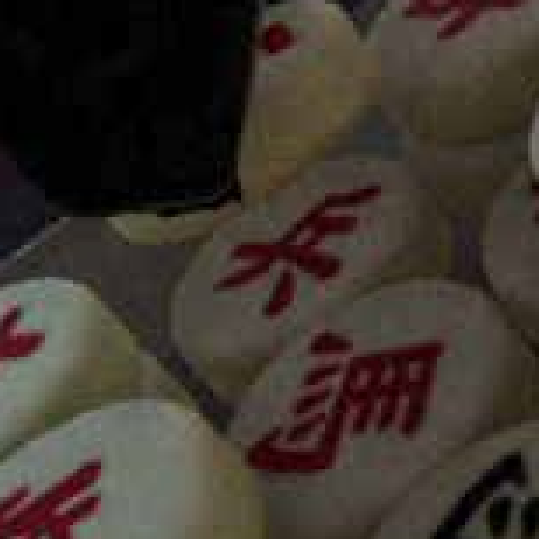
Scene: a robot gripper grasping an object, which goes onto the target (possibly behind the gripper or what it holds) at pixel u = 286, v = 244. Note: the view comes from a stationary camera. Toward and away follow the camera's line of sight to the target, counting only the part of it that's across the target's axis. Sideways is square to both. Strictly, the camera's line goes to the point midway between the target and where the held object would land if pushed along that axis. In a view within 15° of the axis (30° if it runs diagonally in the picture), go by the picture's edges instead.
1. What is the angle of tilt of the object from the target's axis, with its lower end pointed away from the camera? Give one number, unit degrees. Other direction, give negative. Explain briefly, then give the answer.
If it were straight, the object would be seen about 64° from end-on
It's seen about 72° from end-on
Its back end leans 72 - 64 = 8° away from the camera, so its lower end points towards the camera
Answer: -8
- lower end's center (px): (259, 154)
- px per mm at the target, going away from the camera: 5.2
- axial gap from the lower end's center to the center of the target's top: 9.8 mm
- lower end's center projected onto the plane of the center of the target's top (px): (317, 229)
